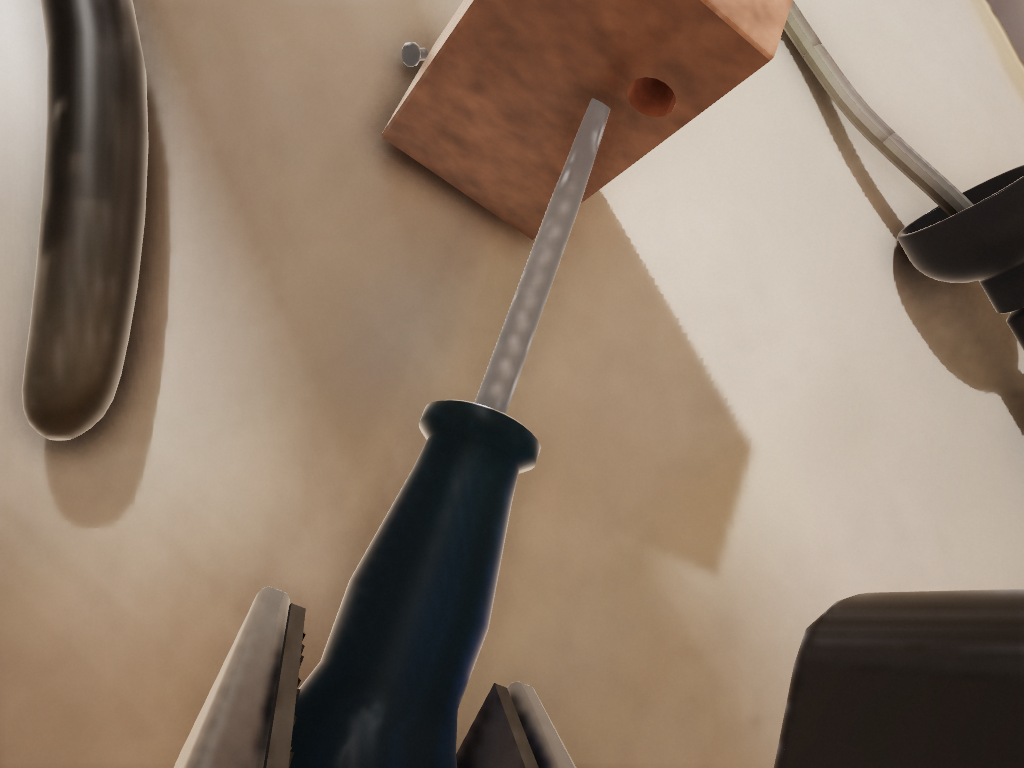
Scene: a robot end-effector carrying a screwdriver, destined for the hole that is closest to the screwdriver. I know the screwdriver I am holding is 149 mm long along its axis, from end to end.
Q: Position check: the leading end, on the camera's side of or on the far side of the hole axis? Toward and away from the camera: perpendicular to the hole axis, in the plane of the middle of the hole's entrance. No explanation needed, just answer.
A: Far side

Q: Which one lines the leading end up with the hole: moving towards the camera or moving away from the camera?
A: Towards

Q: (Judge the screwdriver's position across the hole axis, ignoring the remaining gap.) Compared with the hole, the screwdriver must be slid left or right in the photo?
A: Right

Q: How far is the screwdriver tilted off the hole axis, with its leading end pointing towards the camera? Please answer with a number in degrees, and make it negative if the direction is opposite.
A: 0.6

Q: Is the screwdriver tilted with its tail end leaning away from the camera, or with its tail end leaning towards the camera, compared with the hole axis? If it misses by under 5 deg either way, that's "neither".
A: neither
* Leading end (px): (601, 103)
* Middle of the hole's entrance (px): (651, 97)
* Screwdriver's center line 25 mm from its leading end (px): (561, 212)
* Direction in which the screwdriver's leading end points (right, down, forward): [0.31, -0.87, 0.39]
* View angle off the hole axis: 45.2 deg
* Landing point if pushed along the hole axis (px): (604, 95)
